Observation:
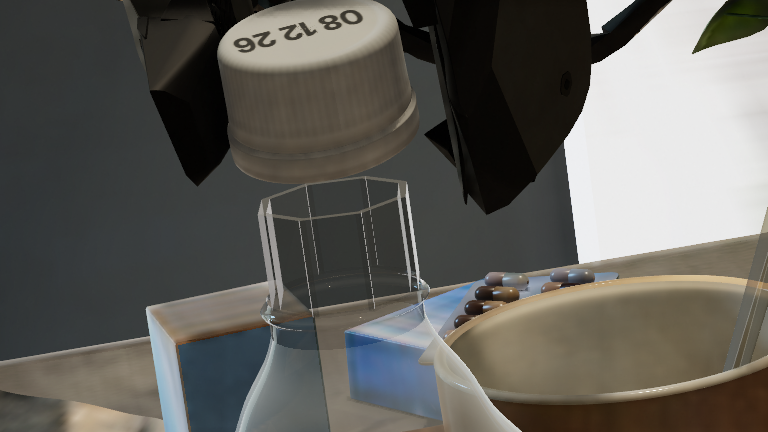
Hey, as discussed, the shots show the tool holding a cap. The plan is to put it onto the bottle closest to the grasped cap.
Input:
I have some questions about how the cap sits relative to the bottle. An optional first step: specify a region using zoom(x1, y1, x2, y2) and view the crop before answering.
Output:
zoom(190, 0, 460, 270)
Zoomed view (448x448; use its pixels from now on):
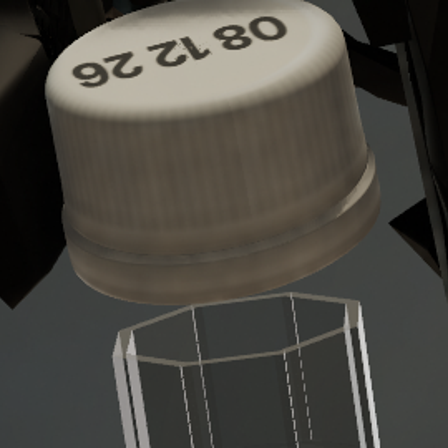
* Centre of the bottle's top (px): [236, 328]
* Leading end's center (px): [227, 237]
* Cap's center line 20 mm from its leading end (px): [192, 57]
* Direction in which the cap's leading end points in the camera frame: [0.16, 0.89, 0.44]
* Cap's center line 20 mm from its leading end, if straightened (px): [199, 45]
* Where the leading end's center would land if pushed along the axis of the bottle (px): [239, 324]
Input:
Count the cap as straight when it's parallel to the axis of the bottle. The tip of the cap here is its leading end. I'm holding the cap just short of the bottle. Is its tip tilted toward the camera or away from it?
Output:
Away from the camera.
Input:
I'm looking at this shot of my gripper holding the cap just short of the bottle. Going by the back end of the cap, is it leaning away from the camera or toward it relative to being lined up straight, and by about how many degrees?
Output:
Toward the camera, 11°
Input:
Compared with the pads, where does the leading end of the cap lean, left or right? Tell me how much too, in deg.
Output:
0°
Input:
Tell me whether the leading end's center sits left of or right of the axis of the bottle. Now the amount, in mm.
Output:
Right, 0.3 mm
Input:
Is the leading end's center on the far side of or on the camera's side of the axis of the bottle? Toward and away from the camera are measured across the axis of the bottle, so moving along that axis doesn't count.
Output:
Far side
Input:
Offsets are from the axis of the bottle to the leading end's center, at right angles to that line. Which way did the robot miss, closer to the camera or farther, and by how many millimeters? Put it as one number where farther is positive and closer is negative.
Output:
+1.6 mm
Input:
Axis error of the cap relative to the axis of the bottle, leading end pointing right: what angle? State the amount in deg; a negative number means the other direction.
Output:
2
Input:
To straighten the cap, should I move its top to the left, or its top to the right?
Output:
Top to the right
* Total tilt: 11°
